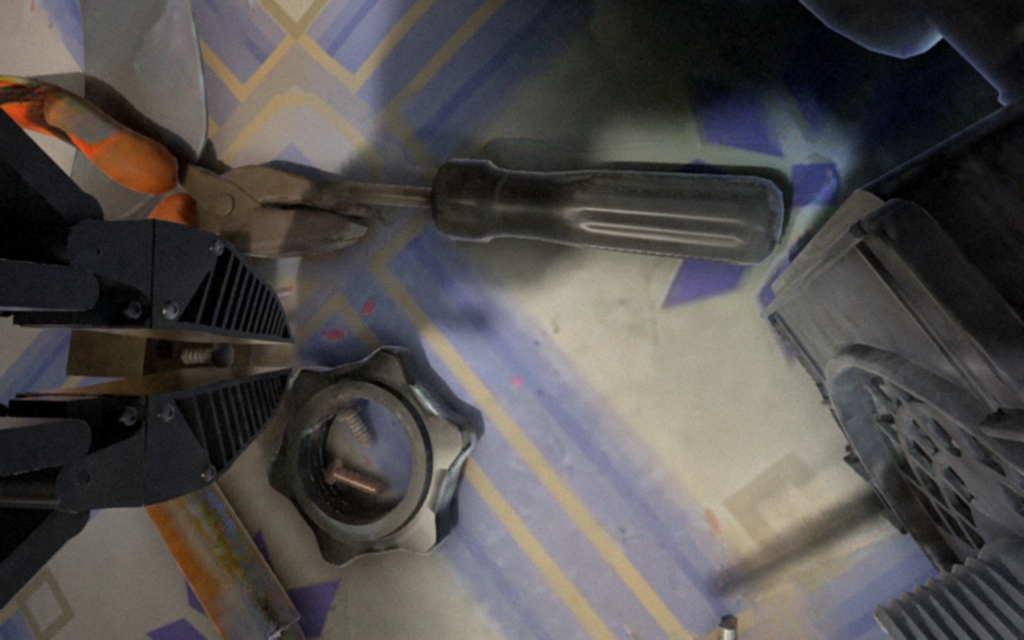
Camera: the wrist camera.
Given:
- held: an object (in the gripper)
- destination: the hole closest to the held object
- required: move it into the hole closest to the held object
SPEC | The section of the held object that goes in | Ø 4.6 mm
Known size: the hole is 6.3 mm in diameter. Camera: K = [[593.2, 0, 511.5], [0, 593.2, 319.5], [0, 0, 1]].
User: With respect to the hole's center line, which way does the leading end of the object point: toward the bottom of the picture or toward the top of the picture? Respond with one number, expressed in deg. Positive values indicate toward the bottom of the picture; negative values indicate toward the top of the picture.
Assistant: 3.4
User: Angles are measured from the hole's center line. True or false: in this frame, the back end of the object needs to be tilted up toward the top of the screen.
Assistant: False
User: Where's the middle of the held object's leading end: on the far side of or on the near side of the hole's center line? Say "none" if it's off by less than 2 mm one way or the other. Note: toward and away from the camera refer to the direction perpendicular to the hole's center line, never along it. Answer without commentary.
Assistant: Far side
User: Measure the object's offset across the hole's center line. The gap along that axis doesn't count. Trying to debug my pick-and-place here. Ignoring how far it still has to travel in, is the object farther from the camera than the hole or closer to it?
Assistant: Farther
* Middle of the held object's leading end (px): [181, 356]
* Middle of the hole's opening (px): [165, 349]
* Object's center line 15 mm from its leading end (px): [225, 354]
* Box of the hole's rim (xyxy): [156, 338, 174, 360]
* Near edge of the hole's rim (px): [156, 349]
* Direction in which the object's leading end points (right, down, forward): [-0.98, 0.05, 0.19]
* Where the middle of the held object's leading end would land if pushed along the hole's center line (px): [178, 356]
